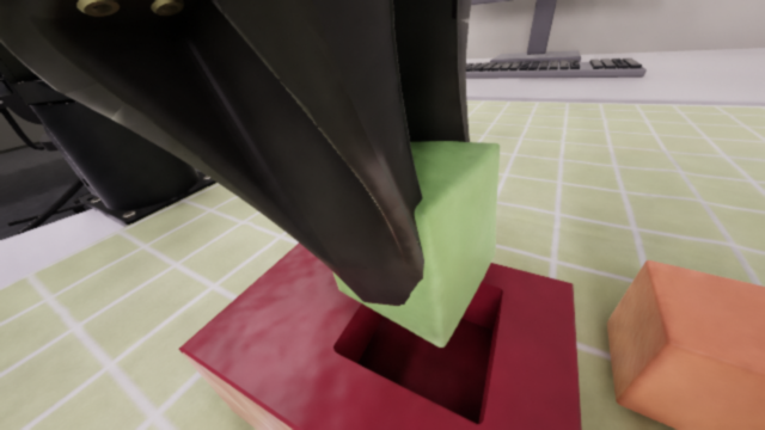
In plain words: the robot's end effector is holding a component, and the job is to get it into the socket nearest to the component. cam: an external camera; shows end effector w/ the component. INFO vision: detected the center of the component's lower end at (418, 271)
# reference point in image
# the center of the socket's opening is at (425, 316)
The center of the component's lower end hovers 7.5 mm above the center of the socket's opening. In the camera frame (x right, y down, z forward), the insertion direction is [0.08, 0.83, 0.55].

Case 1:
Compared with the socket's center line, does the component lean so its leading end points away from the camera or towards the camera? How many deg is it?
1.1 degrees towards
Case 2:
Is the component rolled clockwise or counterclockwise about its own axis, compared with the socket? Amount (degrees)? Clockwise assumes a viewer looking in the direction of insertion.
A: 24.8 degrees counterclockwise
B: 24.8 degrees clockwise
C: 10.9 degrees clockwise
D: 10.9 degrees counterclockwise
C
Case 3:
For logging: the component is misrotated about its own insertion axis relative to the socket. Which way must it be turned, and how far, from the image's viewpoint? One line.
counterclockwise 10.9 degrees
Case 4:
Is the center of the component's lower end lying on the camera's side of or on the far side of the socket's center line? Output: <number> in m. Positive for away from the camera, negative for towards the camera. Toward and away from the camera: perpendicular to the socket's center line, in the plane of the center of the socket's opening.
+0.0100
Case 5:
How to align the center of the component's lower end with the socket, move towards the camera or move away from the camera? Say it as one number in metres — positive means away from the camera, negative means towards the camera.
-0.0100
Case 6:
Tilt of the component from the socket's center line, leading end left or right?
right
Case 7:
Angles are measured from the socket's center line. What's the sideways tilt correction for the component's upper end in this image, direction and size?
Right, 5.1°
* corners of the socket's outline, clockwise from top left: (393, 255), (507, 288), (482, 426), (329, 349)
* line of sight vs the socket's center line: 35.9 degrees
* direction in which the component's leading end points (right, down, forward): [0.16, 0.84, 0.52]
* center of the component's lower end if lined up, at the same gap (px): (425, 299)
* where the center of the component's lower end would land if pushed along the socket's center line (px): (418, 288)
